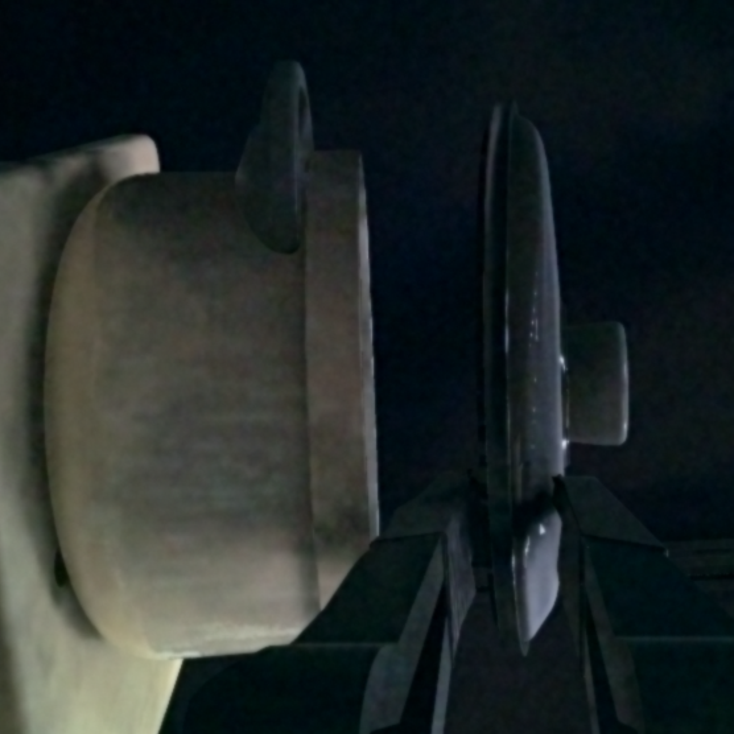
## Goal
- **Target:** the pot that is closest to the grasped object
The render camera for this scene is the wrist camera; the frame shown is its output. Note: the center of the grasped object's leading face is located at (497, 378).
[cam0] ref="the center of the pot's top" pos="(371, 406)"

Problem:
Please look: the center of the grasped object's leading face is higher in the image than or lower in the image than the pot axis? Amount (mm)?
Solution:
higher, 5.2 mm

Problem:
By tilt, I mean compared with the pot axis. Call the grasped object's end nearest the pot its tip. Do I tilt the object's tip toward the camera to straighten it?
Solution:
Yes.

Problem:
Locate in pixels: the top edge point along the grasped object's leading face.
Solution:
(492, 130)

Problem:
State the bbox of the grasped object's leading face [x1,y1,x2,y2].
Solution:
[475, 124, 512, 632]

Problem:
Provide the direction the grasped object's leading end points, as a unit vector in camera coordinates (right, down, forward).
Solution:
[-1.00, 0.02, 0.07]

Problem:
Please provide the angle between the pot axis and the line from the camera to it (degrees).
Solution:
89°

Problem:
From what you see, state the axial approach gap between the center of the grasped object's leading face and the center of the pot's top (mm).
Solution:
28.6 mm

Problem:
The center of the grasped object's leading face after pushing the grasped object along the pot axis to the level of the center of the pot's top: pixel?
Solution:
(369, 383)

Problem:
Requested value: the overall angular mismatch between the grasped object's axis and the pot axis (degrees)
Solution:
10°
